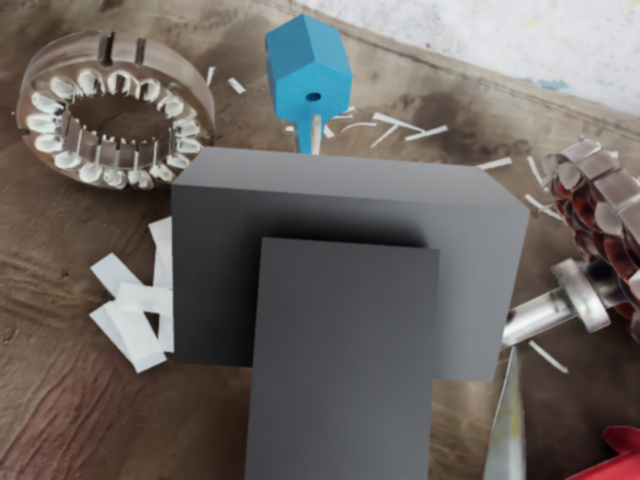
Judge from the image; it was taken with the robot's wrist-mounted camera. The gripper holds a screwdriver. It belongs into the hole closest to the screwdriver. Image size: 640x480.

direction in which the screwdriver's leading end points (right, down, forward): [0.03, -0.85, 0.52]
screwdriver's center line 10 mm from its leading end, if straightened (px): [320, 130]

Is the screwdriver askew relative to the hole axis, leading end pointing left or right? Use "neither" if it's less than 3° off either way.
right

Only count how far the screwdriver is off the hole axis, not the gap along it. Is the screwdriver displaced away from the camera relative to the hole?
Yes

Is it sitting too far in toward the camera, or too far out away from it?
Too far out away from it
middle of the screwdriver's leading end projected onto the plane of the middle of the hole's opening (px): [313, 100]
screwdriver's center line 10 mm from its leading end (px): [315, 130]
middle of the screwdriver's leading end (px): [316, 114]
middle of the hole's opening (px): [313, 97]
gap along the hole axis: 10 mm
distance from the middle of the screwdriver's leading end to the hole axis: 2 mm
